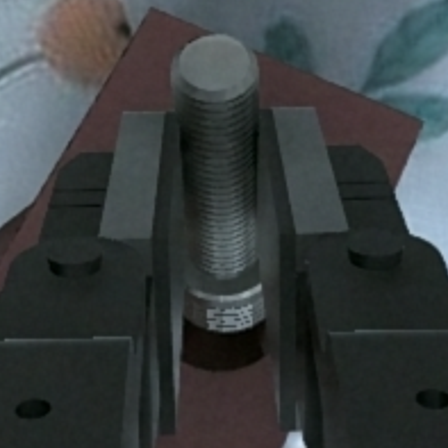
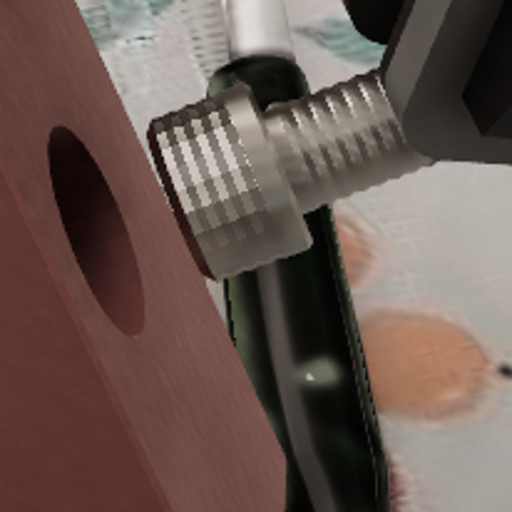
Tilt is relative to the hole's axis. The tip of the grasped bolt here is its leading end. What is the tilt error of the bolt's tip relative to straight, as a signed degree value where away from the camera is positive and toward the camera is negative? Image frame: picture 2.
-8°

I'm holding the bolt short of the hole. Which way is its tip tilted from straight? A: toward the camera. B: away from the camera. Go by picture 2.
A
